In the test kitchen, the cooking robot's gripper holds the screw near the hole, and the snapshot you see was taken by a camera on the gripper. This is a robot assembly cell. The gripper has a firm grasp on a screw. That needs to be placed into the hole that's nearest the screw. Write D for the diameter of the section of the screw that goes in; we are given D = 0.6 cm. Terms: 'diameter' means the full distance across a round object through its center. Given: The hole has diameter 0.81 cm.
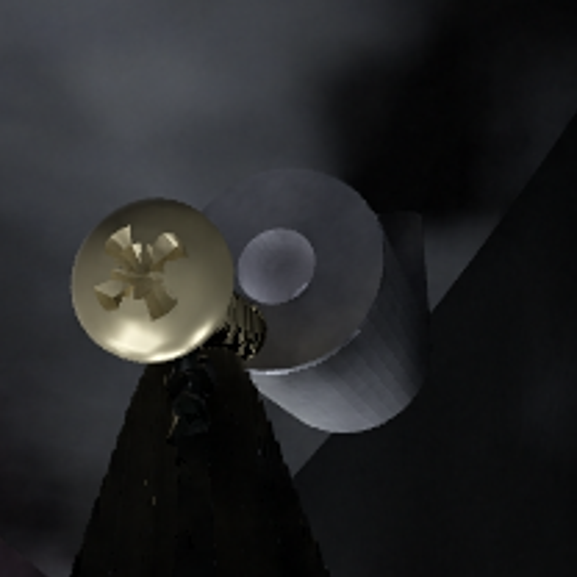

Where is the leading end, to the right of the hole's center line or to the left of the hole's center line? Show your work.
Leading end at (237, 331), hole at (275, 265)
Gap along the axis ≈ 2.2 mm
Pushed straight in, it lands at (244, 337)
Its miss has a component of 35.8 px to the left
Scale that way ≈ 9.73 px/mm
Offset = 35.8 / 9.73 = 3.7 mm
Final answer: Left

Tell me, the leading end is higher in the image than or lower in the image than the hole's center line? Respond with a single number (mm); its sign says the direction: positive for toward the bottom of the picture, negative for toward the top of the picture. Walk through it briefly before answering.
Leading end at (237, 331), hole at (275, 265)
Gap along the axis ≈ 2.2 mm
Pushed straight in, it lands at (244, 337)
Its miss has a component of 66.0 px toward the bottom of the picture
Scale that way ≈ 9.35 px/mm
Offset = 66.0 / 9.35 = 7.1 mm
Final answer: 7.1

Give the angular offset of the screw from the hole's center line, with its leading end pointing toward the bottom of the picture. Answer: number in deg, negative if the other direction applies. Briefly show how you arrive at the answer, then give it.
Leading end at (237, 331)
20 mm back along its center line: (172, 293)
If it were straight, that would be at (155, 260)
The difference has a component of 33.9 px toward the bottom of the picture
At about 11.94 px/mm, that's 33.9 / 11.94 = 2.8 mm
Its tail end leans asin(2.8 / 20) = 8° that way, so its leading end points toward the top of the picture
Final answer: -8
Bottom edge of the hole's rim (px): (278, 303)
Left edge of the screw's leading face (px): (207, 335)
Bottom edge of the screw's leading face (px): (239, 361)
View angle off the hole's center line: 26°
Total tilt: 9°
